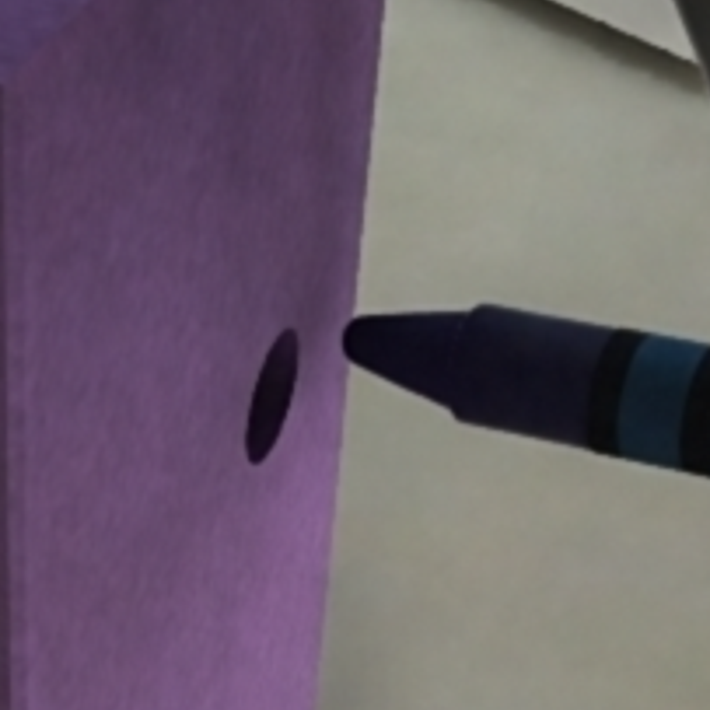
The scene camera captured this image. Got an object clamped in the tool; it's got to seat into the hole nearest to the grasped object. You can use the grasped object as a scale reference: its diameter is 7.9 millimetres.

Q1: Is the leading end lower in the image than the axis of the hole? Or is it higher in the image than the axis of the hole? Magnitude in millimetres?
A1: 4.9 mm higher
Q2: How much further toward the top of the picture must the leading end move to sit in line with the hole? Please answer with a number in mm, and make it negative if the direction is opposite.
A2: -4.9
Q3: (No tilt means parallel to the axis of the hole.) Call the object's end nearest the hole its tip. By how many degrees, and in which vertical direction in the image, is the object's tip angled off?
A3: 3° down
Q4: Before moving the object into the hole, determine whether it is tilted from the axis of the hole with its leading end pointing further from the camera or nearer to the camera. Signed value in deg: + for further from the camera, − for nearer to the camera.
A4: 10
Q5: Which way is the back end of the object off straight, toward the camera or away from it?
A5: Toward the camera, by 10°.
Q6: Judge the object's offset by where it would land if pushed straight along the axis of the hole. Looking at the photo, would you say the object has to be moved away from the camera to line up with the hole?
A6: No
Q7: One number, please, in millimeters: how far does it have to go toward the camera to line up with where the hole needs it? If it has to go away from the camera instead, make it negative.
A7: +3.7 mm
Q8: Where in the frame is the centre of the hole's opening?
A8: (272, 396)
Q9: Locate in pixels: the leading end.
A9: (345, 336)
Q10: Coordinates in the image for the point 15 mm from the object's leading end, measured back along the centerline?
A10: (559, 380)
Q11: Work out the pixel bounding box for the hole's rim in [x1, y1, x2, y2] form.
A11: [245, 327, 298, 465]
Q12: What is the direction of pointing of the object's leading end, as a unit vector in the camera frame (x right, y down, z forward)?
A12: [-0.88, -0.24, 0.41]
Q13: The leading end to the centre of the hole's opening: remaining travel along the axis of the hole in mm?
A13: 2.6 mm
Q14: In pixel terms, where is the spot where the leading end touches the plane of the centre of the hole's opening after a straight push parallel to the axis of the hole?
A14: (307, 326)
